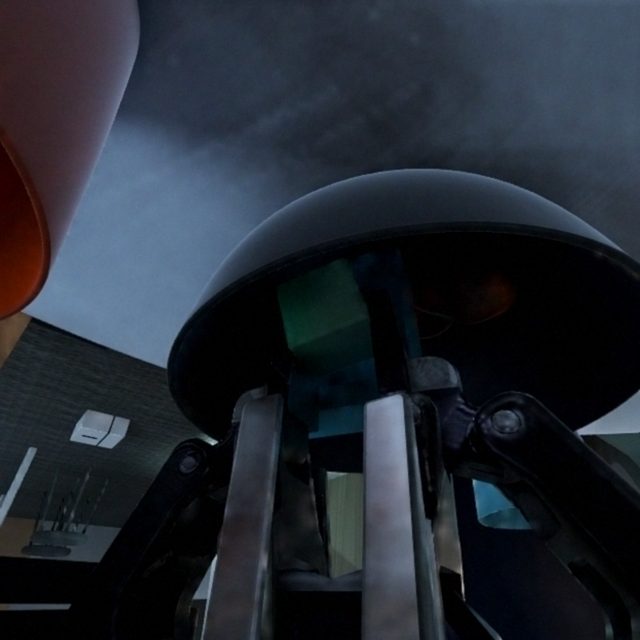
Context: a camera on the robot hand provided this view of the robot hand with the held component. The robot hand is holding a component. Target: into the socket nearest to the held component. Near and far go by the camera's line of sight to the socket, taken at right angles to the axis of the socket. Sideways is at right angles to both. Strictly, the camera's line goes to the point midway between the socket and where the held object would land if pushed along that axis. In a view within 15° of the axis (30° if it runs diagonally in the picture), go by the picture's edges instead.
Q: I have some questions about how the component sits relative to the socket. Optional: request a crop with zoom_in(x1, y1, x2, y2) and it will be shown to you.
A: zoom_in(280, 250, 450, 420)
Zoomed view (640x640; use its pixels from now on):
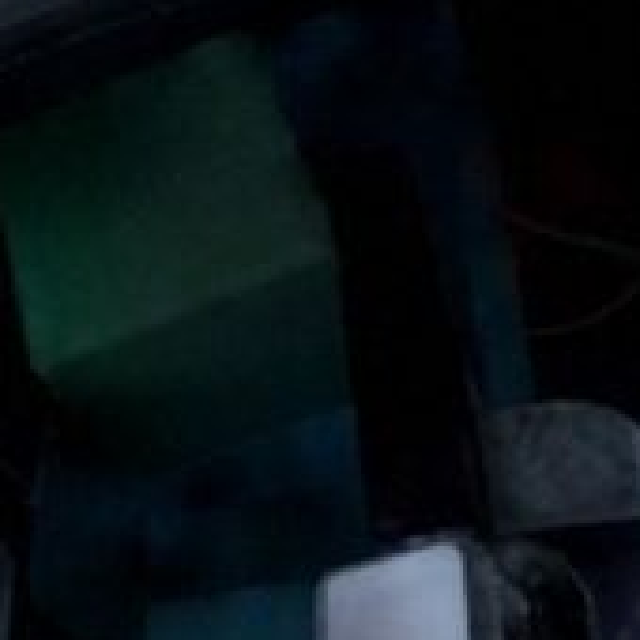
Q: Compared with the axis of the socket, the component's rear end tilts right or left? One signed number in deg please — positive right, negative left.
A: 4
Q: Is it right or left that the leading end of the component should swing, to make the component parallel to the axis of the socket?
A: Right
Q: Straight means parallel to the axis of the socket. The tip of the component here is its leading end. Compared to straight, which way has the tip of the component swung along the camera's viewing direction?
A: Away from the camera
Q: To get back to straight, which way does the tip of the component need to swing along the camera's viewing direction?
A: Toward the camera
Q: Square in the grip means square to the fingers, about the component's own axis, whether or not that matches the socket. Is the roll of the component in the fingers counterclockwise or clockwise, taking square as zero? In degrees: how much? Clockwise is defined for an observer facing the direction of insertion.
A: 12 degrees counterclockwise
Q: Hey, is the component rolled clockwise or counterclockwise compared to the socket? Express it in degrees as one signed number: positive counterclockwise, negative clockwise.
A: 14
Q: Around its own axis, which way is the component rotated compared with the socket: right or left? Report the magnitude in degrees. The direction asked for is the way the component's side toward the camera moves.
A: 14 degrees right
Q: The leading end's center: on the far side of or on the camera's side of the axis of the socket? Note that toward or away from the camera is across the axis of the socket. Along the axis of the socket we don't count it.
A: Far side
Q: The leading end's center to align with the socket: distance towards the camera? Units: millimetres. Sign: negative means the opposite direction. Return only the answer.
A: 1.6
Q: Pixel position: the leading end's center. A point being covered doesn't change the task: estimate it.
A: [229, 330]
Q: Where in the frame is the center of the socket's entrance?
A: [251, 367]
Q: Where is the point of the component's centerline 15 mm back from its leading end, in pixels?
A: [181, 250]
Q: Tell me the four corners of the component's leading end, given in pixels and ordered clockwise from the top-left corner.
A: [82, 274], [313, 181], [397, 393], [137, 491]
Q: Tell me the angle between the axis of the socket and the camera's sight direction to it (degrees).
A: 40
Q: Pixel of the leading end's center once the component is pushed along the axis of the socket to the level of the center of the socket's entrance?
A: [248, 354]
